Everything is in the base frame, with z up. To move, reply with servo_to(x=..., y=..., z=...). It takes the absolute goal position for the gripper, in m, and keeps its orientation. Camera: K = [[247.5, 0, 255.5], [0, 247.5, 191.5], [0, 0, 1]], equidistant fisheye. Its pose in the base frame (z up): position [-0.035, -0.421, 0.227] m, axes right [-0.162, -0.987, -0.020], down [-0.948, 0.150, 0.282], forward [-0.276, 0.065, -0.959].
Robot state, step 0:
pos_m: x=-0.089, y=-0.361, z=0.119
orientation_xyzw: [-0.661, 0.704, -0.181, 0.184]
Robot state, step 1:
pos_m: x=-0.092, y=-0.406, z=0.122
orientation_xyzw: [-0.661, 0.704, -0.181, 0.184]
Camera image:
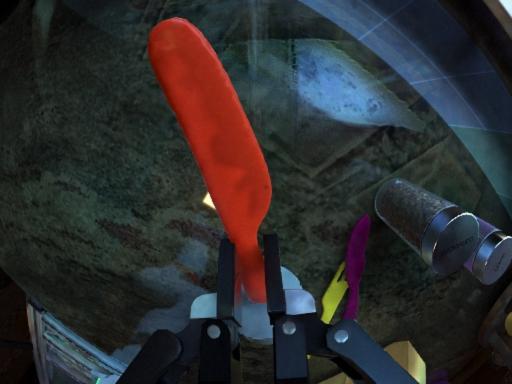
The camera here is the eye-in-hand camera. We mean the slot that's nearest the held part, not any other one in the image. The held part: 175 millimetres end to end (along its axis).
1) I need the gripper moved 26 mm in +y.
servo_to(x=-0.092, y=-0.380, z=0.122)
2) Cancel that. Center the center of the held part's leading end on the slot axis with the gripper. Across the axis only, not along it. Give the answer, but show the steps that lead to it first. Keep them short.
Now at x=-0.092, y=-0.406, z=0.122
Move by x=0.002, y=0.001, z=-0.004
x: -0.092 + 0.002 = -0.090
y: -0.406 + 0.001 = -0.405
z: 0.122 - 0.004 = 0.118
Final answer: servo_to(x=-0.090, y=-0.405, z=0.118)
